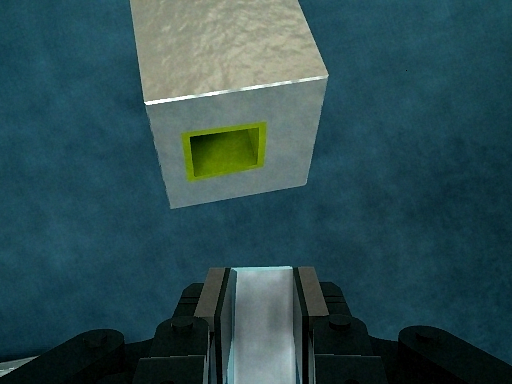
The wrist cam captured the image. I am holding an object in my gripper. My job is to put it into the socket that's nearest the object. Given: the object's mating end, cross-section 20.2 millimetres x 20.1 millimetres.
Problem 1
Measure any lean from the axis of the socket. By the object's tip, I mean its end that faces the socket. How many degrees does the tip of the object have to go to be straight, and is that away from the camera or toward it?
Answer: 20.6°, away from the camera

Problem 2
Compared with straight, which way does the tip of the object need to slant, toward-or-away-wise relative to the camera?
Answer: Away from the camera

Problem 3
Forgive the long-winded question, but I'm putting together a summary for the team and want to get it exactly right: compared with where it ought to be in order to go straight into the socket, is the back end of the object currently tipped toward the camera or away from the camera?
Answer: Away

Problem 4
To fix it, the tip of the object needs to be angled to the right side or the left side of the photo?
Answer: It needs to be angled to the left side.

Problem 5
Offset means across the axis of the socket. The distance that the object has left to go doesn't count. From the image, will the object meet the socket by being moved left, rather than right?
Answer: Yes

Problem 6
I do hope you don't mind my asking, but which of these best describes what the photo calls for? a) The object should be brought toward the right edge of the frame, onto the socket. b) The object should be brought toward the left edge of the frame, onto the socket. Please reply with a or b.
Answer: b

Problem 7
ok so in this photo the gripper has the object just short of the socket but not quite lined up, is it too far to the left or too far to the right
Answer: too far to the right

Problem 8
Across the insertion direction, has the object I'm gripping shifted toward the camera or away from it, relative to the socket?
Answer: It has shifted away from the camera.

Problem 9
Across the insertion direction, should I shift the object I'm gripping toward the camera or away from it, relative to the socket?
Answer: I should shift it toward the camera.

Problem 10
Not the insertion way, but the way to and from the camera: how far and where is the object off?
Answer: 10 mm too far from the camera
